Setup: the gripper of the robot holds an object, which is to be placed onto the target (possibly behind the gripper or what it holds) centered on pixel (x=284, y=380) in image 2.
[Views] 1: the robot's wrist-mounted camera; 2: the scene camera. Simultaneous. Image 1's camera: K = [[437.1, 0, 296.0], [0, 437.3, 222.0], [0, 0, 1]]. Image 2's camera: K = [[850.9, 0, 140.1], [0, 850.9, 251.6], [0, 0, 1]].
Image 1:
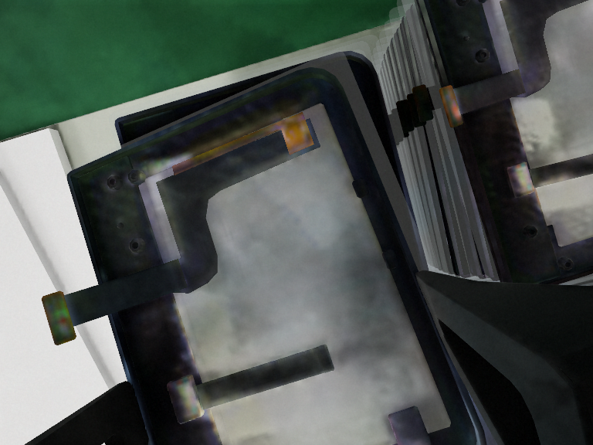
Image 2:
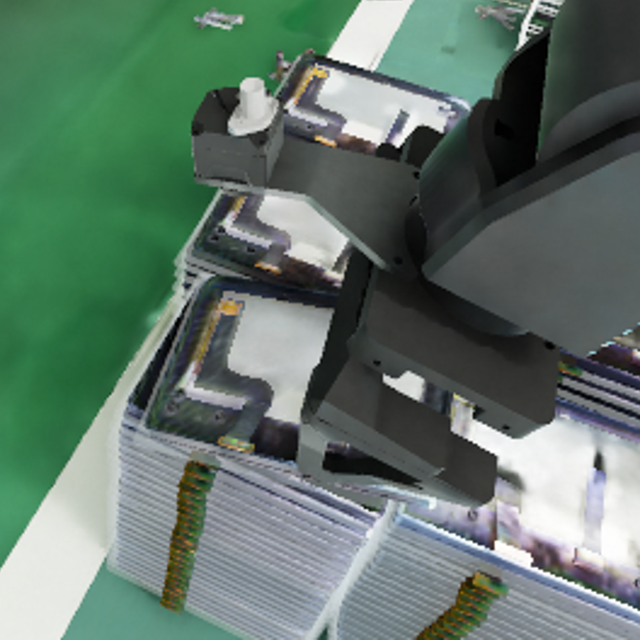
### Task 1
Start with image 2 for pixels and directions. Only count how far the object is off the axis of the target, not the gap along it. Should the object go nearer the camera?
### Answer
No
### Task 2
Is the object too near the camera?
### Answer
Yes
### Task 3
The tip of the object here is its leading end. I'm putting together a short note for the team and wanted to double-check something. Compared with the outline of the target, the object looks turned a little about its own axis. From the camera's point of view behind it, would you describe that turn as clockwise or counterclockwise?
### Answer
Counterclockwise
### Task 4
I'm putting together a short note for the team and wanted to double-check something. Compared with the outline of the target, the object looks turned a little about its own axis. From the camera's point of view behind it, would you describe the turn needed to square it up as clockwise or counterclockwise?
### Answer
Clockwise
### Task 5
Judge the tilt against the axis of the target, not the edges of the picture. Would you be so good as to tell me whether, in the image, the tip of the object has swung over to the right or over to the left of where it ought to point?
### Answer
It has swung 10.1° over to the right.
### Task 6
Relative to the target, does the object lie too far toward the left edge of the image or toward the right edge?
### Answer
It lies too far toward the right edge.
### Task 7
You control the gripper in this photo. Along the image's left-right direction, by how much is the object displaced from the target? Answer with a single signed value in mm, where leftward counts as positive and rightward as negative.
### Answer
-9.9 mm
